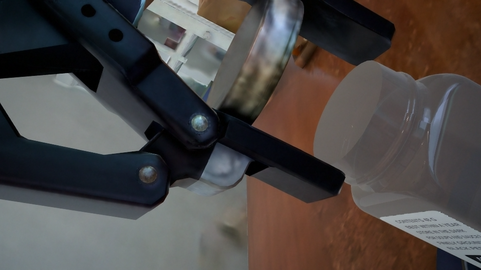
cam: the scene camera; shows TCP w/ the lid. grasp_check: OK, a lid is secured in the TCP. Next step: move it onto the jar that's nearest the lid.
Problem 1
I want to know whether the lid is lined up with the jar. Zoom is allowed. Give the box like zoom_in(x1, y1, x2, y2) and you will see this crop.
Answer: zoom_in(180, 0, 420, 240)
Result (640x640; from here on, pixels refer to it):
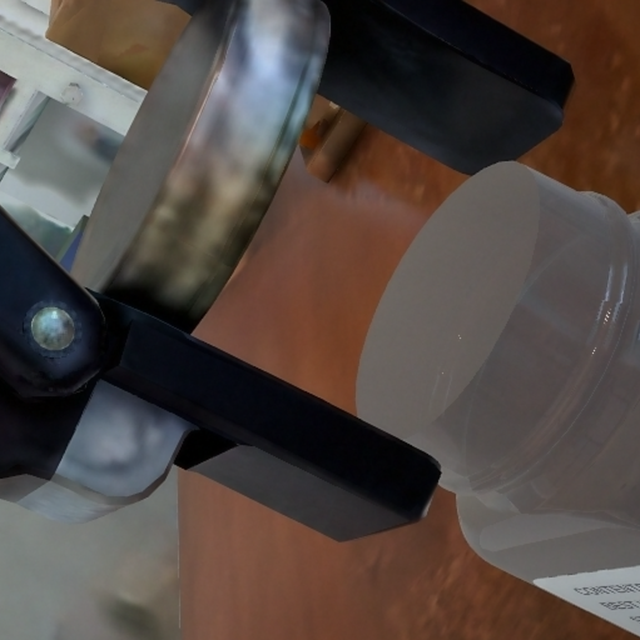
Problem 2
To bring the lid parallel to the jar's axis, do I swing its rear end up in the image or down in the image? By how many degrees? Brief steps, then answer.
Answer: Leading end at (231, 186)
10 mm back along its center line: (152, 147)
If it were straight, that would be at (154, 145)
The difference has a component of 2.1 px down in the image
At about 9.06 px/mm, that's 2.1 / 9.06 = 0.2 mm
Its rear end leans asin(0.2 / 10) = 1° that way, so its leading end points up in the image
Answer: Up, 1 degree
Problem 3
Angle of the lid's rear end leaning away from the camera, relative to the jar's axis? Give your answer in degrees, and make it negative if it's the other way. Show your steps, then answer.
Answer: Leading end at (231, 186)
10 mm back along its center line: (152, 147)
If it were straight, that would be at (154, 145)
The difference has a component of 0.8 px farther from the camera
At about 1.7 px/mm, that's 0.8 / 1.7 = 0.5 mm
Its rear end leans asin(0.5 / 10) = 3° that way, so its leading end points closer to the camera
Answer: +3
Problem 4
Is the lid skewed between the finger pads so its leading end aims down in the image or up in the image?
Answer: Up
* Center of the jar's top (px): (441, 299)
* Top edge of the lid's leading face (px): (323, 1)
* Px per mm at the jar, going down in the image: 8.6
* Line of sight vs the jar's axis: 68 degrees
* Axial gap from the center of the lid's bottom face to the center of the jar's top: 28.4 mm
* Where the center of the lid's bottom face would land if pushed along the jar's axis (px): (440, 296)
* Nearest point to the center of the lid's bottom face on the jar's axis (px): (231, 189)
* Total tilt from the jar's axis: 3 degrees
